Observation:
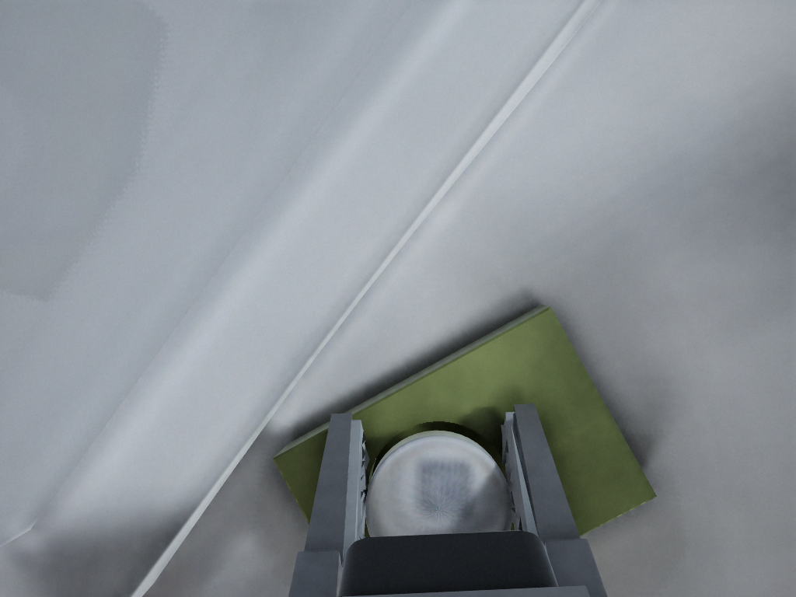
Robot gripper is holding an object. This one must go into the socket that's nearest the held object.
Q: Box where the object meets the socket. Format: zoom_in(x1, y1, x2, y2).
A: zoom_in(330, 307, 620, 597)
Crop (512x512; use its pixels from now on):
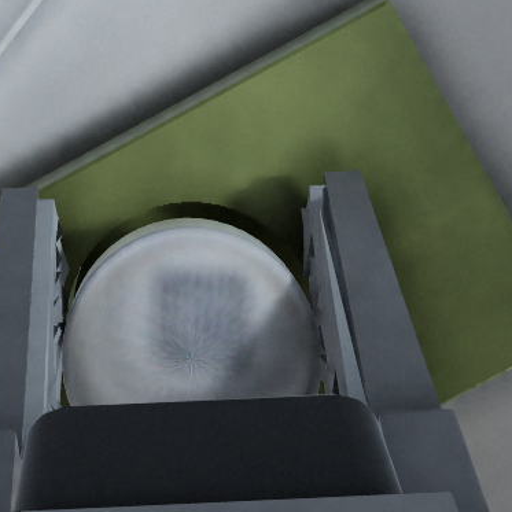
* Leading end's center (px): [189, 341]
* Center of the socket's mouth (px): [192, 328]
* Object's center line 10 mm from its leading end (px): [190, 353]
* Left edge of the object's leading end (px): [67, 327]
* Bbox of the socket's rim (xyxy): [66, 202, 319, 453]
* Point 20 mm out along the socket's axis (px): [187, 374]
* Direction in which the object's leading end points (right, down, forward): [0.03, 0.11, 0.99]
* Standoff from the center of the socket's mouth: 7.1 mm
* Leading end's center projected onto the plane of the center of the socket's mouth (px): [190, 326]
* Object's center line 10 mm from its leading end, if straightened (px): [186, 364]
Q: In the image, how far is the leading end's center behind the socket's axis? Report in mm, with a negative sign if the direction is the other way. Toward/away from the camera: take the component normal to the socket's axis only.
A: -0.3
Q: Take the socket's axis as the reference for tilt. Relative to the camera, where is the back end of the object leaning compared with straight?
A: Toward the camera
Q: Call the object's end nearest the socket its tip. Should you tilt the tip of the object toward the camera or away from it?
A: toward
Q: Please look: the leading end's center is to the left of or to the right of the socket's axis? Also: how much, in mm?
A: 0.2 mm left
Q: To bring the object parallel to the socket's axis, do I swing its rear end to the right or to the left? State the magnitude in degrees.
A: 2 degrees left
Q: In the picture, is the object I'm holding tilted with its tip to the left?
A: Yes
